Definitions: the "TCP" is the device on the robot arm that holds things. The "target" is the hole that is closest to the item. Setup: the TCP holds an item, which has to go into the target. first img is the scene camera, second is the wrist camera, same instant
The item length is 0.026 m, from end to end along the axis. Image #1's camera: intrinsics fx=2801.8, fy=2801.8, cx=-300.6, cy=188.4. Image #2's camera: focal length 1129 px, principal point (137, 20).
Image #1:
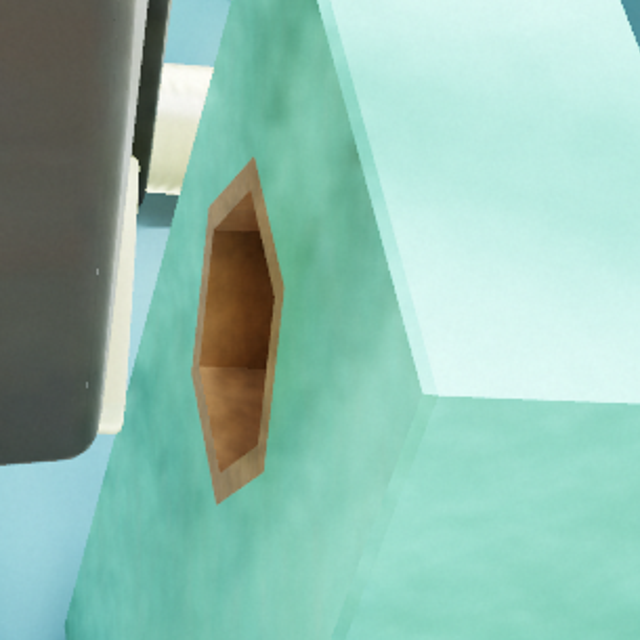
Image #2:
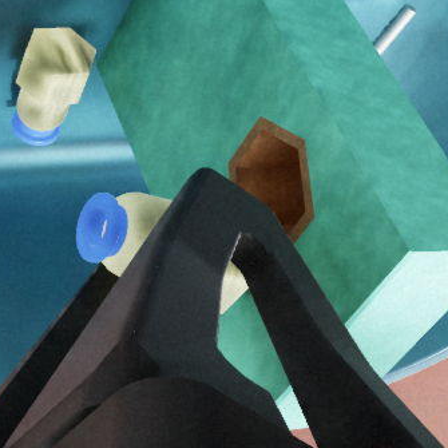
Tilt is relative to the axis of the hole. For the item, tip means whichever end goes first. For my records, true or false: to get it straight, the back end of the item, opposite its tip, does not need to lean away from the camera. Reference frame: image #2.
False
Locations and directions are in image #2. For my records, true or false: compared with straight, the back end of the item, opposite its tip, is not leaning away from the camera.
True
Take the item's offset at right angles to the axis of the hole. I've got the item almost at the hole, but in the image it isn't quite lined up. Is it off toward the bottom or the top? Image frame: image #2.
bottom
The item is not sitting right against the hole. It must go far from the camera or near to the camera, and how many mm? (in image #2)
Far from the camera, by 1 mm.
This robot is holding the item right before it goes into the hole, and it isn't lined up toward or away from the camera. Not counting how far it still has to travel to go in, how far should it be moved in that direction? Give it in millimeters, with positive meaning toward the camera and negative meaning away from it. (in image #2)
-1 mm
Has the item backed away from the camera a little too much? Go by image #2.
No
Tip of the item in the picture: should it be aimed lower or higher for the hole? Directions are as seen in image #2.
higher
